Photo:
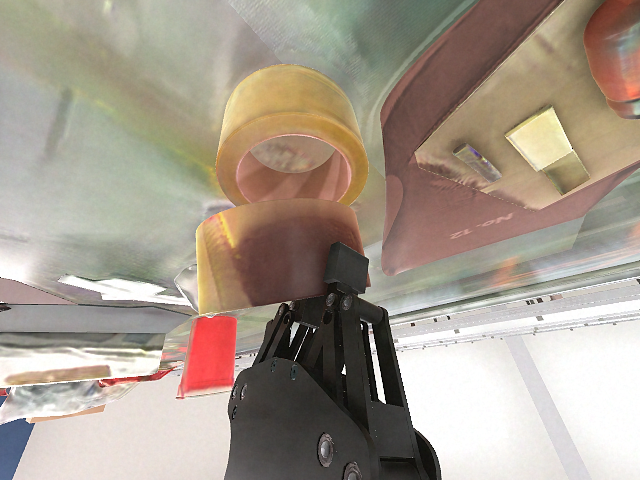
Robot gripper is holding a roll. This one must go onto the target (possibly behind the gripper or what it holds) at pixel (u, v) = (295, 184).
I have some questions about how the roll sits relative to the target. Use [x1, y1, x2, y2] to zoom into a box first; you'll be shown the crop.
[40, 0, 420, 380]
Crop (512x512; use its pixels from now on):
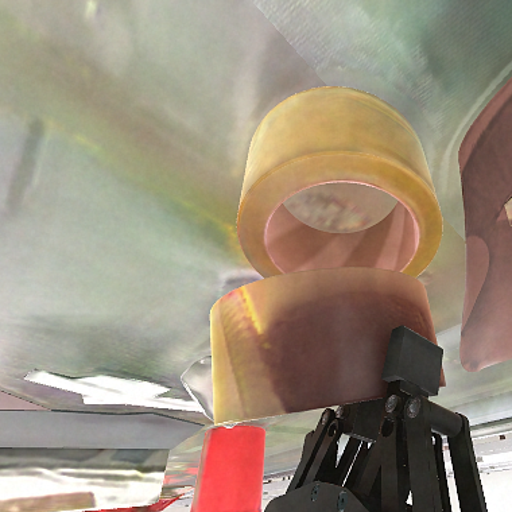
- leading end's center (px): (325, 311)
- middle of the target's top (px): (344, 248)
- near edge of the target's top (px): (344, 150)
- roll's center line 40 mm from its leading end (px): (335, 393)
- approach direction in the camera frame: [-0.10, -0.87, 0.49]
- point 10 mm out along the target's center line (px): (345, 262)
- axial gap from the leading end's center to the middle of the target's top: 37.0 mm
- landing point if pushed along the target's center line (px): (324, 254)
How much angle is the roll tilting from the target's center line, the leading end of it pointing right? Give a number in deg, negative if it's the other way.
-5
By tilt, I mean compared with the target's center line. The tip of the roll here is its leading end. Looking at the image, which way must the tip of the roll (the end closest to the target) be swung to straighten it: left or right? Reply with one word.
right
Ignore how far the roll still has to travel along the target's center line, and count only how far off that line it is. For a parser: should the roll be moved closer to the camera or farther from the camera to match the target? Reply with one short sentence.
It should be moved closer to the camera.
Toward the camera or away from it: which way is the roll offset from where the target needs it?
Away
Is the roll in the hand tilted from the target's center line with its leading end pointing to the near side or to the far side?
near side
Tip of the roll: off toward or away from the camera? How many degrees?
Toward, 15°
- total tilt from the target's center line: 16 degrees
